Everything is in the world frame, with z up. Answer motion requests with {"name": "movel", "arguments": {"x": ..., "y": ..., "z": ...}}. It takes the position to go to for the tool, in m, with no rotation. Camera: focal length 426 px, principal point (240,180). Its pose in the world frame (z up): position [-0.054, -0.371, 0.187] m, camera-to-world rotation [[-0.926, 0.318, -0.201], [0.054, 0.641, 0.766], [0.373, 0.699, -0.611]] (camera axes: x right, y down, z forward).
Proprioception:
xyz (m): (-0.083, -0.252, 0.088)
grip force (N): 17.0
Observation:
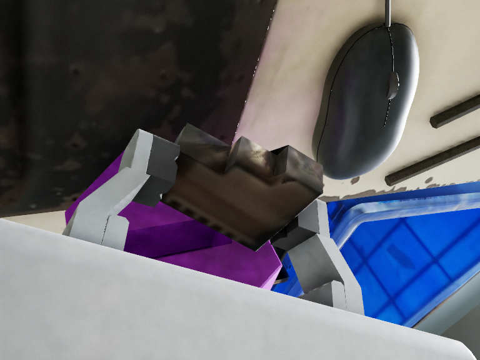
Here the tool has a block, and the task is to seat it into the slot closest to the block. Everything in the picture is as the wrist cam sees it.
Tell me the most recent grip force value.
17.0 N
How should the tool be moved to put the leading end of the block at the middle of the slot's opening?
{"name": "movel", "arguments": {"x": -0.068, "y": -0.226, "z": 0.078}}
